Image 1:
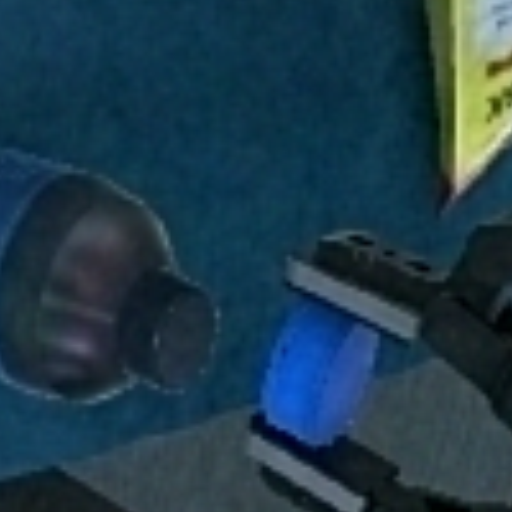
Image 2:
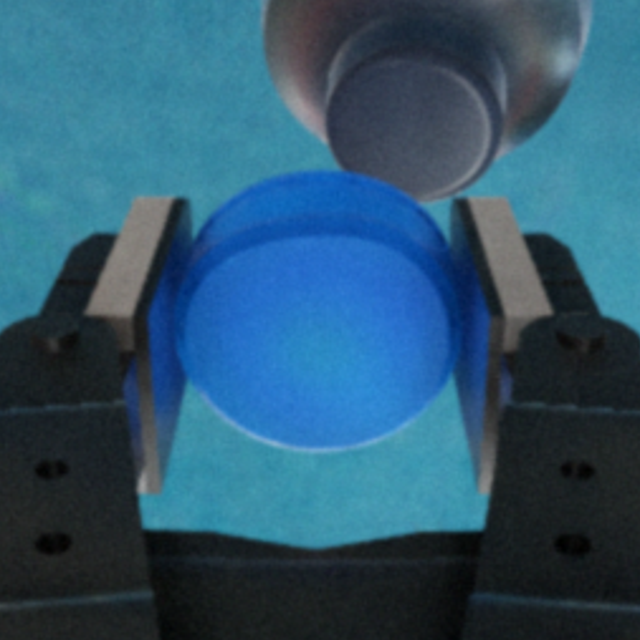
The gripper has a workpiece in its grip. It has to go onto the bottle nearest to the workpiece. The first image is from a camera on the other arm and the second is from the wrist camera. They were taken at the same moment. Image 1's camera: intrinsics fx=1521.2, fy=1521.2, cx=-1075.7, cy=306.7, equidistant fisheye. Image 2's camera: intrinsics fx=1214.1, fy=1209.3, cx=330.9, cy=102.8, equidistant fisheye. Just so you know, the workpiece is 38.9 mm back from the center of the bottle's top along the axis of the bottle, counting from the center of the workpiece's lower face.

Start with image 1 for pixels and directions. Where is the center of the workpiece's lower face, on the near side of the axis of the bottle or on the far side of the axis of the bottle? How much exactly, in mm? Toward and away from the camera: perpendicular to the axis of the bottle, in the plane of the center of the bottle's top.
5.0 mm to the near side
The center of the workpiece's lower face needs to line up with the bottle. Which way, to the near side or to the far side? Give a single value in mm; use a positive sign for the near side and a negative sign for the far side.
-5.0
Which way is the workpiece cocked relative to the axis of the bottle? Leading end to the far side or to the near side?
near side
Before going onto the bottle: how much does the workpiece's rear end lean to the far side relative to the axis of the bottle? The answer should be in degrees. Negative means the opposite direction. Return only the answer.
11
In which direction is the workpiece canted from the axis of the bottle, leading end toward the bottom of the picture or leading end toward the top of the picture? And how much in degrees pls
3° up
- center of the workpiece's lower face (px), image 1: [300, 354]
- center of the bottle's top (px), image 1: [188, 341]
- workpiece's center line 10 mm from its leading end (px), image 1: [332, 371]
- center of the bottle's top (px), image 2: [412, 133]
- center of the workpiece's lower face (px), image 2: [320, 286]
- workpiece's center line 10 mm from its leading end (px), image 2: [320, 323]
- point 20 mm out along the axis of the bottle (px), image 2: [405, 202]
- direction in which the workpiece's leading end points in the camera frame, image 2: [-0.01, -0.31, 0.95]
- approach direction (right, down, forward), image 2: [0.11, -0.46, 0.88]
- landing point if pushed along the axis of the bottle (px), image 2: [349, 139]
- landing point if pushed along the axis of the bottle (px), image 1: [189, 304]
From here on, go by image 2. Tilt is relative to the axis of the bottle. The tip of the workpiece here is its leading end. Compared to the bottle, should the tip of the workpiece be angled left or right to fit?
Right.
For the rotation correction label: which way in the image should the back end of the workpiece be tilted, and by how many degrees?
Left, 6°
